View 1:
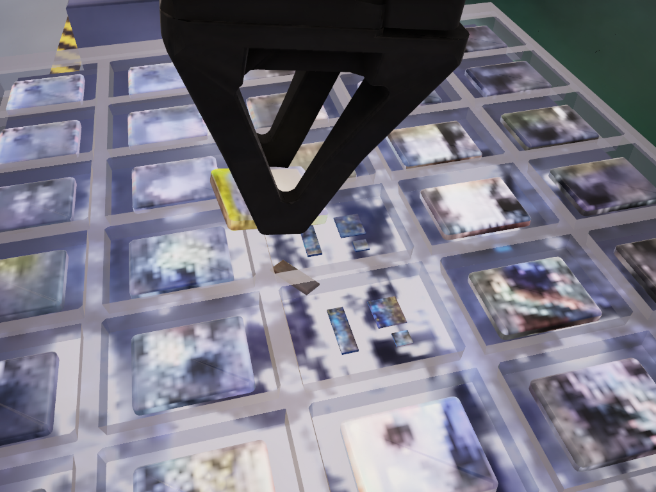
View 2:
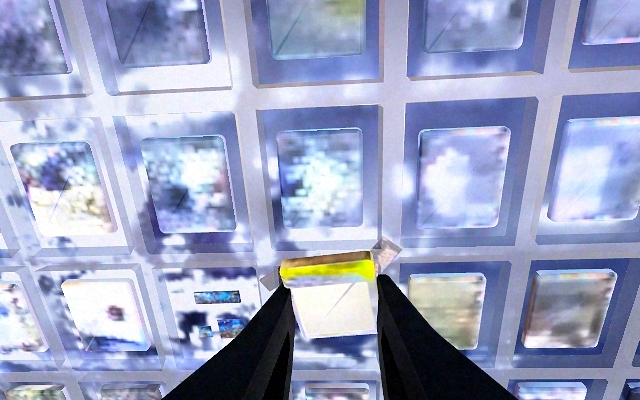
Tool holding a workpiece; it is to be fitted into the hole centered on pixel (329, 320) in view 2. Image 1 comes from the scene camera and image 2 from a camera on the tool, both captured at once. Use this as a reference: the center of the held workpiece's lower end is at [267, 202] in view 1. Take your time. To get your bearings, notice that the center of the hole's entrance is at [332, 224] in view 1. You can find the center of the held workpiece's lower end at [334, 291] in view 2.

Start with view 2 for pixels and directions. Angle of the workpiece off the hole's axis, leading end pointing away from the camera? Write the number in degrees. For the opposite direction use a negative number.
-13
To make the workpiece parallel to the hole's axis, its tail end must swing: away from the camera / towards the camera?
towards
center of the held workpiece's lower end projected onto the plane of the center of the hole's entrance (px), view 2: [334, 270]
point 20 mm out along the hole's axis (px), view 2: [328, 364]
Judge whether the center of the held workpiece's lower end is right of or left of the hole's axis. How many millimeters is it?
right, 1.6 mm
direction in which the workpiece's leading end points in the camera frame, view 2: [0.04, -0.57, 0.82]
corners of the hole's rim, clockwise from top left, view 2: [272, 265], [381, 263], [380, 369], [284, 369]
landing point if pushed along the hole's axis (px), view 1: [269, 230]
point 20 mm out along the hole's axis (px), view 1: [331, 176]
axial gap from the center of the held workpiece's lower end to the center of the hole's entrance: 11.7 mm
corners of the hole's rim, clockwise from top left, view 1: [255, 203], [382, 183], [415, 248], [273, 273]
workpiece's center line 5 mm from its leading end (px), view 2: [334, 304]
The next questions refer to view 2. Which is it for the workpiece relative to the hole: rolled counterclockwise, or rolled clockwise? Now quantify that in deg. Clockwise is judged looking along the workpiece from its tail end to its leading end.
counterclockwise, 7°
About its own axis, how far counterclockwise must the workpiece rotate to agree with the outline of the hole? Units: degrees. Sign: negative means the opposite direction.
-7
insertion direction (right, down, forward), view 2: [0.04, -0.37, 0.93]
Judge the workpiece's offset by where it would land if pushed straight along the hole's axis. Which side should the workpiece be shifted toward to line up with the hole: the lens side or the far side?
the far side
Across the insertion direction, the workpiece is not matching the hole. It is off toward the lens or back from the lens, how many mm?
Toward the lens, 21.1 mm.
